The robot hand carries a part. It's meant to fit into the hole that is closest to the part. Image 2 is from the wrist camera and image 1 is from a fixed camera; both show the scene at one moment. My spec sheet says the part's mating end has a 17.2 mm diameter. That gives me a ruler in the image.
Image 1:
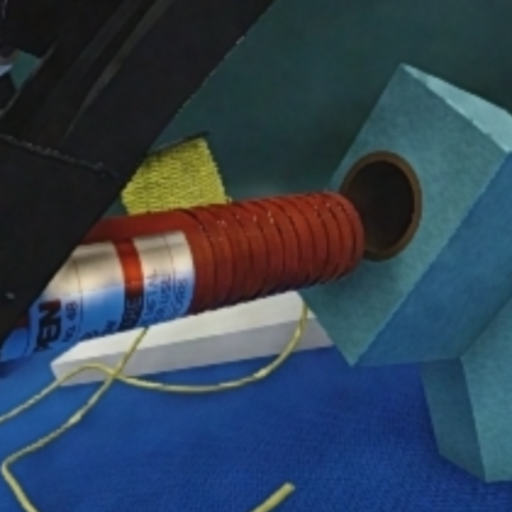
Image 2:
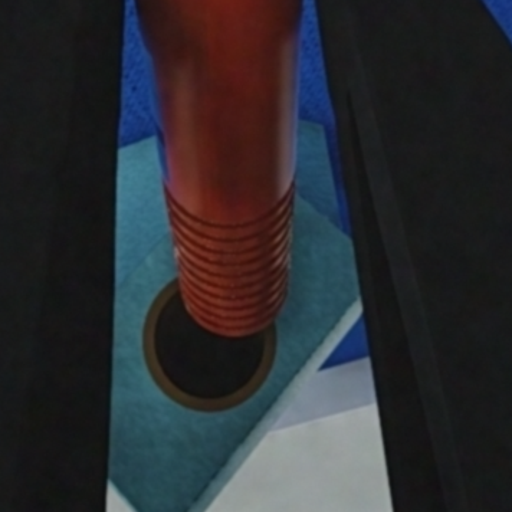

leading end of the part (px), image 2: (234, 284)
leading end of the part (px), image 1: (332, 235)
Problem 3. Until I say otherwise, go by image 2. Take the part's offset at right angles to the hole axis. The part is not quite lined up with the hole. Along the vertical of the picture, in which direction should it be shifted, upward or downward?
Downward
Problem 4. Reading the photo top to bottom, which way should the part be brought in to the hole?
Toward the bottom
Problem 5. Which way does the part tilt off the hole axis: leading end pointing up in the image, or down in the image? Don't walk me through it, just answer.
down
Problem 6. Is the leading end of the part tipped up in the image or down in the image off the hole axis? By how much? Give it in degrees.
down, 11°
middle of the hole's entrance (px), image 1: (377, 205)
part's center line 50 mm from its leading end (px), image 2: (224, 98)
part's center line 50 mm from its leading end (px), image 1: (98, 278)
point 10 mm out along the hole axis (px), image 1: (343, 199)
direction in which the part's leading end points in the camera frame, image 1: [0.83, -0.20, 0.52]
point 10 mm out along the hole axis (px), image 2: (206, 324)
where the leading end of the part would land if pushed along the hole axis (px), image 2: (235, 296)
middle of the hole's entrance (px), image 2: (209, 337)
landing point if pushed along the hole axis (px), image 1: (360, 239)
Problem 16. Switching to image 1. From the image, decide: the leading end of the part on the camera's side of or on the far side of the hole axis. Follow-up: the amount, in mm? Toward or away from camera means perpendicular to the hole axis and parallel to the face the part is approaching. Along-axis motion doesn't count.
far side, 3.1 mm
